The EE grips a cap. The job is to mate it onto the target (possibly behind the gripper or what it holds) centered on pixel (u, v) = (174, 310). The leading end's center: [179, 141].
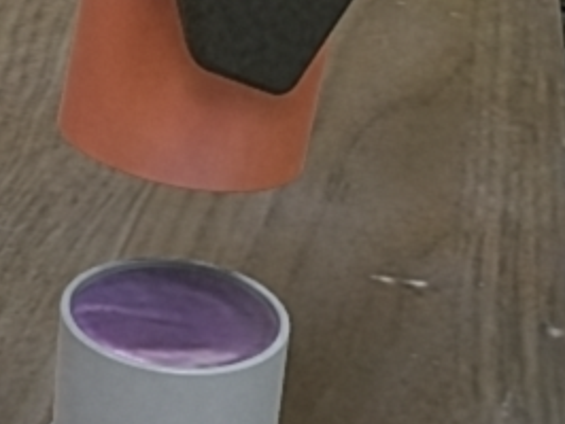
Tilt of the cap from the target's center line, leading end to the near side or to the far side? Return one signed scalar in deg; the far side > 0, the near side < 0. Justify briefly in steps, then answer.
If it were straight, the cap would be seen about 66° from end-on
It's seen about 69° from end-on
Its rear end leans 69 - 66 = 3° to the far side, so its leading end points to the near side
Final answer: -3
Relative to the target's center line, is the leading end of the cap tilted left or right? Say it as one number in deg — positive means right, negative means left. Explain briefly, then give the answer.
Leading end at [179, 141]
10 mm back along its center line: [196, 55]
If it were straight, that would be at [187, 56]
The difference has a component of 9.1 px right
At about 9.41 px/mm, that's 9.1 / 9.41 = 1.0 mm
Its rear end leans asin(1.0 / 10) = 6° that way, so its leading end points left
Final answer: -6
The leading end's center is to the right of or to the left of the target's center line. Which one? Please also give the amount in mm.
Left, 1.1 mm
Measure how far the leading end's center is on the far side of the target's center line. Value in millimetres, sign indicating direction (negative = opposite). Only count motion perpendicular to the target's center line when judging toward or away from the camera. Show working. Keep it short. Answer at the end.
Leading end at [179, 141], target at [174, 310]
Gap along the axis ≈ 15.5 mm
Pushed straight on, it lands at [168, 265]
Its miss has a component of 43.7 px to the far side
Scale that way ≈ 4.41 px/mm
Offset = 43.7 / 4.41 = 9.9 mm
Final answer: +9.9
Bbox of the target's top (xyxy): [59, 255, 291, 372]
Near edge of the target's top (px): [169, 371]
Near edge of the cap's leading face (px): [175, 187]
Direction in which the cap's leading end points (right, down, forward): [-0.13, 0.93, 0.34]
